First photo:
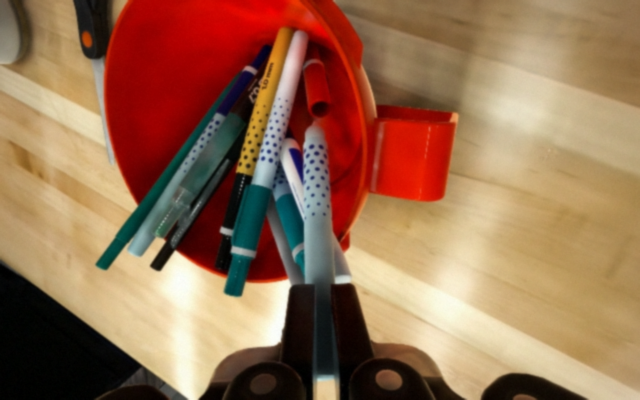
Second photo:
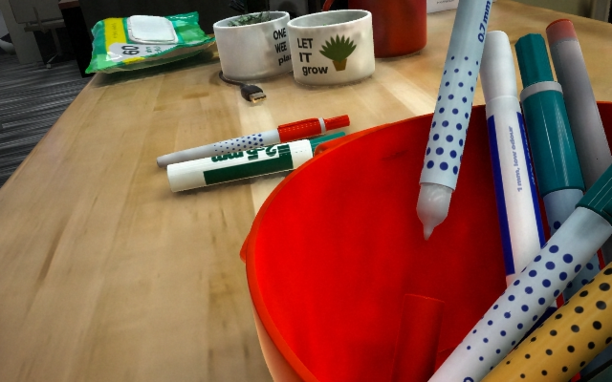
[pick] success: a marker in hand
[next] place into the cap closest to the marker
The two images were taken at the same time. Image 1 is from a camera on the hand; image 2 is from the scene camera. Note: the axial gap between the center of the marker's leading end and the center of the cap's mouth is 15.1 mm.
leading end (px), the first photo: (314, 121)
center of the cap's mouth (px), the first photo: (320, 109)
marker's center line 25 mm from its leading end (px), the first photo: (316, 163)
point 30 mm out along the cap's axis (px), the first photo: (328, 154)
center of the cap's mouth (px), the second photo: (424, 298)
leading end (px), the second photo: (425, 239)
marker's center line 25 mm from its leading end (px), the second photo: (443, 154)
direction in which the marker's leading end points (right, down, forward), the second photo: [-0.24, 0.96, -0.16]
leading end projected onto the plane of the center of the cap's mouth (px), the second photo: (416, 294)
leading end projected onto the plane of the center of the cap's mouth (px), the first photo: (311, 99)
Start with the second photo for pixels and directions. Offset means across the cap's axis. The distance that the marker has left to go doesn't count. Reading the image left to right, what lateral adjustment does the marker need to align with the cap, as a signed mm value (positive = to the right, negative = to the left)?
+2.2 mm
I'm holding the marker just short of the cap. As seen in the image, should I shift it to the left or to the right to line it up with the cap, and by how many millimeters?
To the right, 2.2 mm
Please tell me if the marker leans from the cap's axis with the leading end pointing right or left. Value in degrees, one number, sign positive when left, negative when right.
2
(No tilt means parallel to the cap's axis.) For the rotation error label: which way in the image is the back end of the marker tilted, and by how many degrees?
Right, 2°
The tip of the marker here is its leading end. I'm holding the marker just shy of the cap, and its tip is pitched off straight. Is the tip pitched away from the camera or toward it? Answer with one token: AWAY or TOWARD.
AWAY
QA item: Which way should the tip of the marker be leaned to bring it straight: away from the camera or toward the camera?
The tip should be leaned 4° toward the camera.
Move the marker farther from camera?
Yes
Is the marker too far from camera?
No
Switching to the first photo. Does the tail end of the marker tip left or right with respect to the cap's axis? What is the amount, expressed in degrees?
4° left
